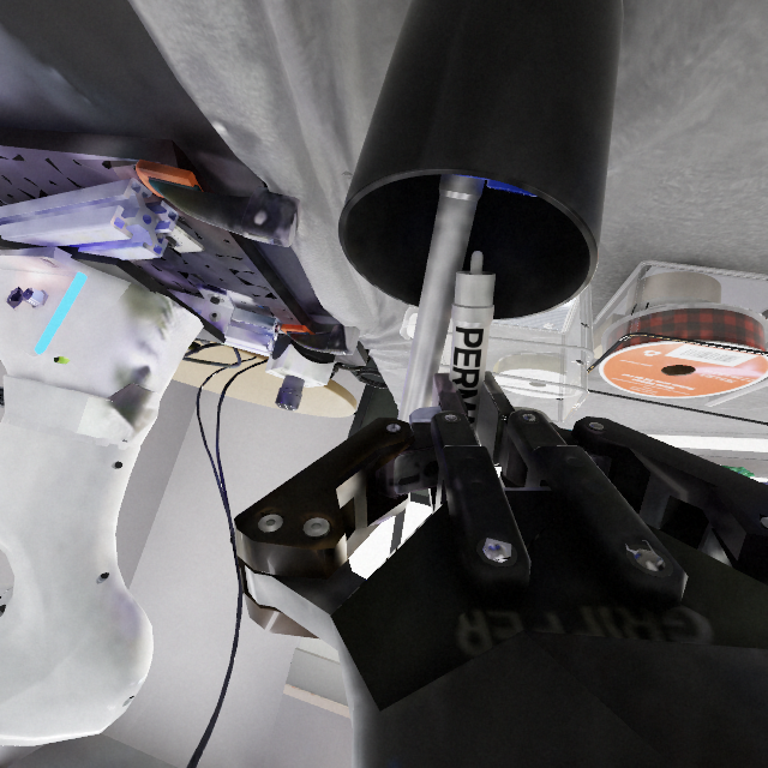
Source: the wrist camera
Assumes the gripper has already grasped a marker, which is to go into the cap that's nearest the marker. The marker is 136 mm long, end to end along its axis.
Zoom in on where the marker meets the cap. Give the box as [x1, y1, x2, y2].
[350, 120, 630, 400]
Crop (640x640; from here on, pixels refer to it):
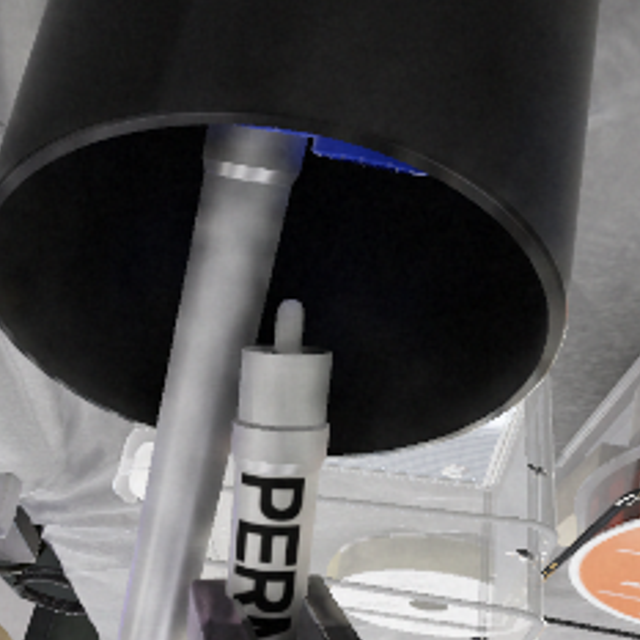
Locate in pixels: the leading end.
[291, 299]
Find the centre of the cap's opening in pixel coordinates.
[368, 164]
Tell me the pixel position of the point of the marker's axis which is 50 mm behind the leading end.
[264, 602]
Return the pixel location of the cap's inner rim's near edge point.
[370, 163]
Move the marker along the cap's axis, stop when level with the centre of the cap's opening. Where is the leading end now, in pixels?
[332, 154]
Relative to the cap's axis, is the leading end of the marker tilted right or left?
left
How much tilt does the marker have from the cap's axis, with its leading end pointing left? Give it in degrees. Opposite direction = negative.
11
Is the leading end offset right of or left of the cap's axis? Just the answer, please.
left
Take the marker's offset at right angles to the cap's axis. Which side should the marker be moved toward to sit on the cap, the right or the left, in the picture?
right
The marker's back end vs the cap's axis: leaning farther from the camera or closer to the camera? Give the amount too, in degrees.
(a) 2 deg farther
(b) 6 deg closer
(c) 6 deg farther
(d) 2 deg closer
d
